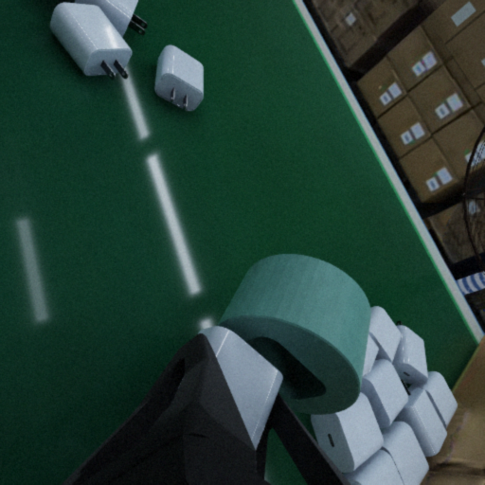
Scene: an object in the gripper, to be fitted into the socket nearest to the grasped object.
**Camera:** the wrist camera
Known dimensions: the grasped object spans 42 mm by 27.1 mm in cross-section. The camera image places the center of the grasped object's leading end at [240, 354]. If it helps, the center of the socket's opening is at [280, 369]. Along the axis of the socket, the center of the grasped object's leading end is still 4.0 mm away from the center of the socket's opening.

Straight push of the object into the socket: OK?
No. Tilt the object's tail end 8° towards the camera, pivoting on its leading end. Roll it 3° counterclockwise, as seen from its tail end. Move the object 19.3 mm right and 5.1 mm away from the camera. Then slide it straight in.
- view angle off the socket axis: 60°
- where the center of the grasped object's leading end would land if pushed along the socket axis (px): [244, 347]
